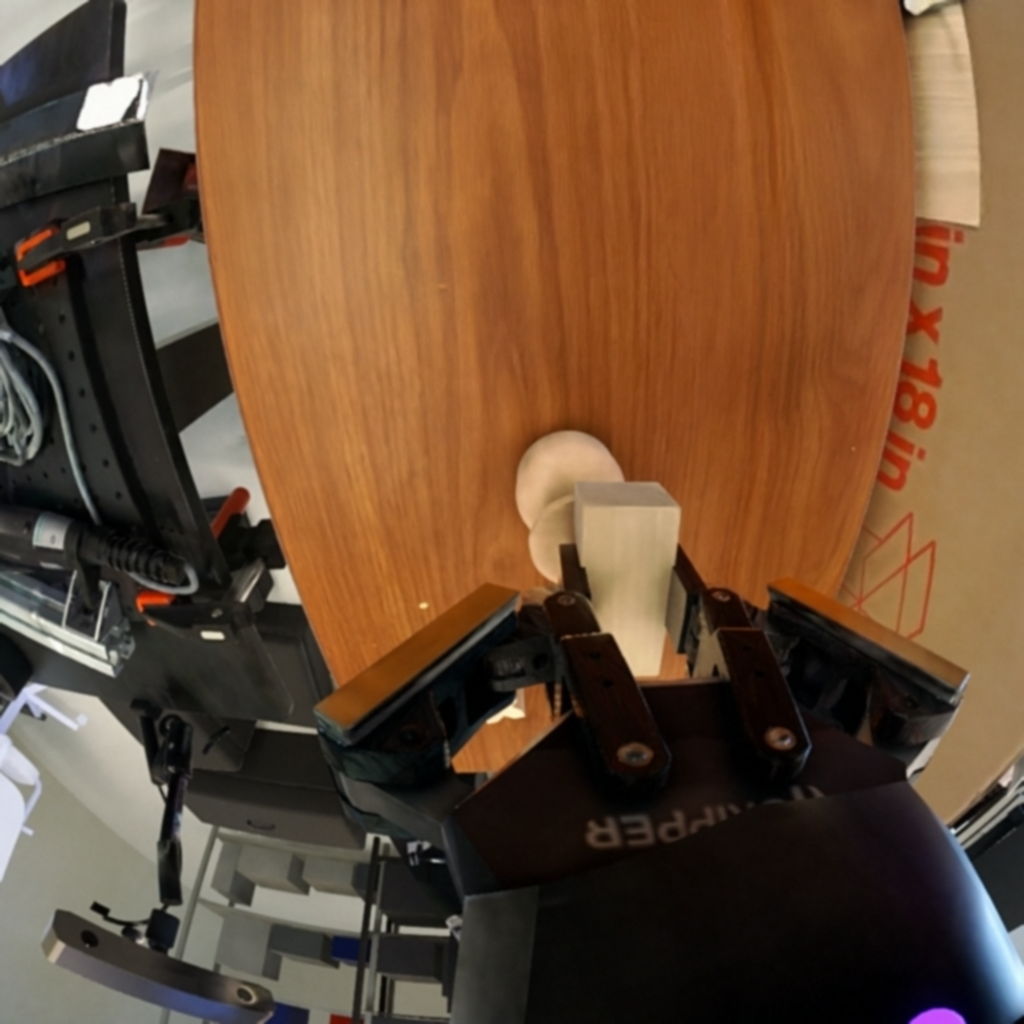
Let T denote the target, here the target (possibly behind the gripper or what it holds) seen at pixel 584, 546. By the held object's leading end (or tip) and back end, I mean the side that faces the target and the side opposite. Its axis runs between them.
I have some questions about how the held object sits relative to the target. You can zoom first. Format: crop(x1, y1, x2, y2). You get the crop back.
crop(450, 400, 750, 700)
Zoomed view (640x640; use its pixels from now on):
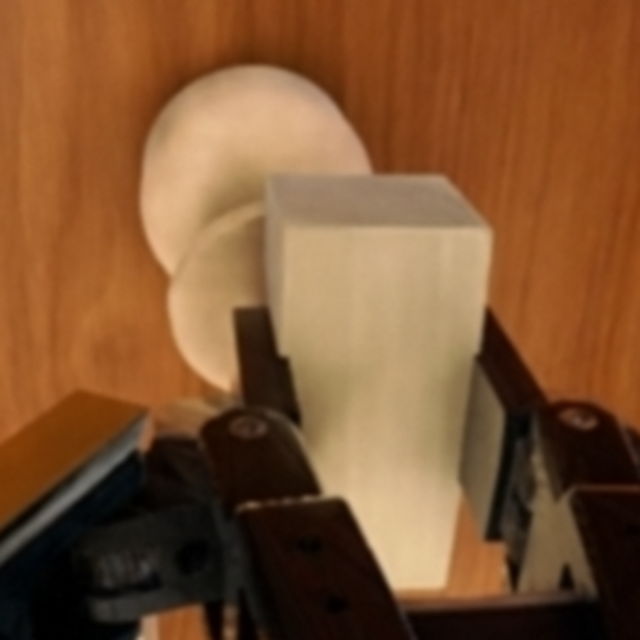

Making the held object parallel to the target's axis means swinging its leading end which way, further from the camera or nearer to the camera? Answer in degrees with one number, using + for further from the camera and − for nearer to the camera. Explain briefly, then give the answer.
If it were straight, the held object would be seen about 38° from end-on
It's seen about 26° from end-on
Its back end leans 38 - 26 = 12° nearer to the camera, so its leading end points further from the camera
Answer: -12

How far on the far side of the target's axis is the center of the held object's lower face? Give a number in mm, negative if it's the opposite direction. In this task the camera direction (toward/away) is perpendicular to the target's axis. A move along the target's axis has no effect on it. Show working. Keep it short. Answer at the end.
Leading end at (346, 346), target at (287, 311)
Gap along the axis ≈ 7.9 mm
Pushed straight on, it lands at (338, 319)
Its miss has a component of 21.9 px further from the camera
Scale that way ≈ 4.61 px/mm
Offset = 21.9 / 4.61 = 4.8 mm
Answer: 4.8

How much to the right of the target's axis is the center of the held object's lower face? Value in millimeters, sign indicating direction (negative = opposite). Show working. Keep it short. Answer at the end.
Leading end at (346, 346), target at (287, 311)
Gap along the axis ≈ 7.9 mm
Pushed straight on, it lands at (338, 319)
Its miss has a component of 47.0 px to the right
Scale that way ≈ 5.71 px/mm
Offset = 47.0 / 5.71 = 8.2 mm
Answer: 8.2

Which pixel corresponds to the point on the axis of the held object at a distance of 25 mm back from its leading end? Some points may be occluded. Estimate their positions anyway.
(368, 415)

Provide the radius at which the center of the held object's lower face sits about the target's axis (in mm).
9.5 mm
